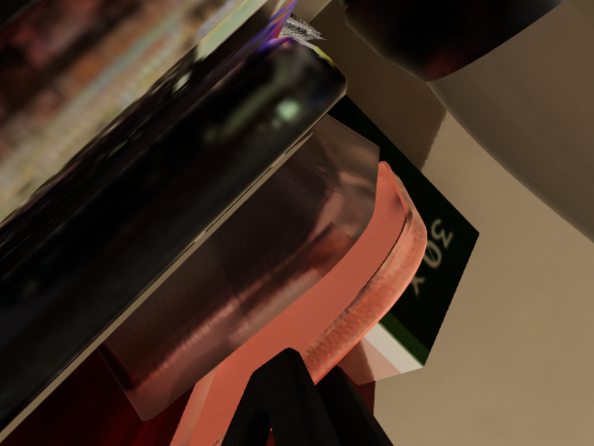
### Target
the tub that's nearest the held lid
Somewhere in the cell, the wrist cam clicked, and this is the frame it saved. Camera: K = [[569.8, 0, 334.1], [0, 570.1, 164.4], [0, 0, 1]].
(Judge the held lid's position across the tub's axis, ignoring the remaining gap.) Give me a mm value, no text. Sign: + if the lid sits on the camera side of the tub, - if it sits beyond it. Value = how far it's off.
5.5
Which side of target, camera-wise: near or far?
Near.
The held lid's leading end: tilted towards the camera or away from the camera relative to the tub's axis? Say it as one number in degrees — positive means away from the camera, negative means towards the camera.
+1
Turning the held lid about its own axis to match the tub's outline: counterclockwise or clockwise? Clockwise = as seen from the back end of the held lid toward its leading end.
Counterclockwise
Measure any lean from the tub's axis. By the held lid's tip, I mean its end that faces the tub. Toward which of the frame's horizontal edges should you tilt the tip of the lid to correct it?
Toward the top edge
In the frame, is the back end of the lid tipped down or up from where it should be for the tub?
up
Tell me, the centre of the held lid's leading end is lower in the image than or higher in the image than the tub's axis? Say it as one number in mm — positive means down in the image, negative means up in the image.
+3.6
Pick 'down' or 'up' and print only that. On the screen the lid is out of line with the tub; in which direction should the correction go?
up
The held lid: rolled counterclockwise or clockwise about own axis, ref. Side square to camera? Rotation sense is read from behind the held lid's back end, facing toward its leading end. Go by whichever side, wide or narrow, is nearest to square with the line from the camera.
Counterclockwise
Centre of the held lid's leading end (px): [288, 292]
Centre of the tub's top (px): [274, 263]
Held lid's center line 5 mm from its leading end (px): [299, 302]
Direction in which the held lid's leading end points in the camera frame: [-0.74, -0.66, -0.13]
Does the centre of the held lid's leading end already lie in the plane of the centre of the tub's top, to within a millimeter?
No
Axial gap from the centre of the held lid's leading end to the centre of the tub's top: 9.5 mm
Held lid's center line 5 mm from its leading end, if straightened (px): [299, 302]
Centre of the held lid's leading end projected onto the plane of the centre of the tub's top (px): [269, 273]
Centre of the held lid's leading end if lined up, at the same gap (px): [293, 282]
